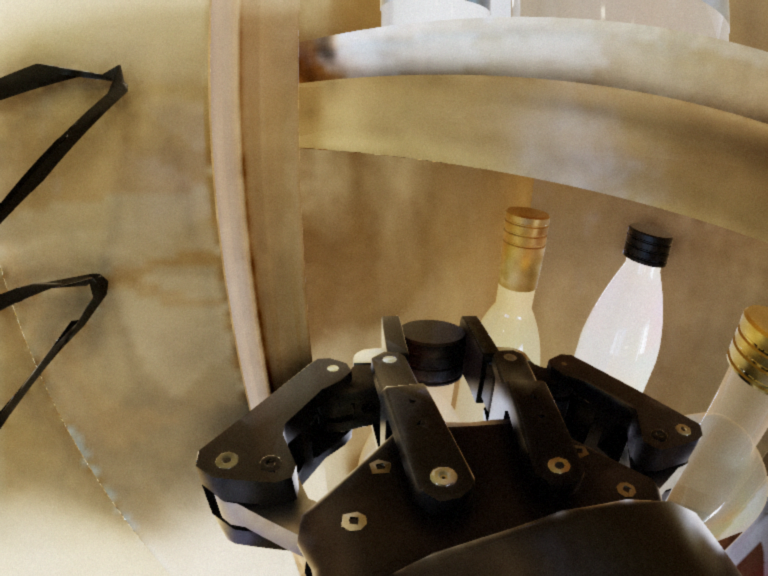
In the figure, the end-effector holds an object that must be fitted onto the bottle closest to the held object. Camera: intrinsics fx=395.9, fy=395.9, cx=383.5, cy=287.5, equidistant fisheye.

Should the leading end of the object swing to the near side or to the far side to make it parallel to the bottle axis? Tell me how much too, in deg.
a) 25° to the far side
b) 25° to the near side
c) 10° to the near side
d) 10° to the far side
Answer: d
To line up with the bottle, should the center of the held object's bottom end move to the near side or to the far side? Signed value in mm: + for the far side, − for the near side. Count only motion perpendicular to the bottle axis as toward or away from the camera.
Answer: 4
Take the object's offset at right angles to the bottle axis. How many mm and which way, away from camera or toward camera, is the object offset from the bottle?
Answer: 4 mm toward the camera.
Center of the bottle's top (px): (427, 378)
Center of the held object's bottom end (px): (429, 370)
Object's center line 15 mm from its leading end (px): (431, 339)
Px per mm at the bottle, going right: 2.2
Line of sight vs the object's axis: 63°
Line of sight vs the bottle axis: 52°
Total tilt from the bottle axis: 10°
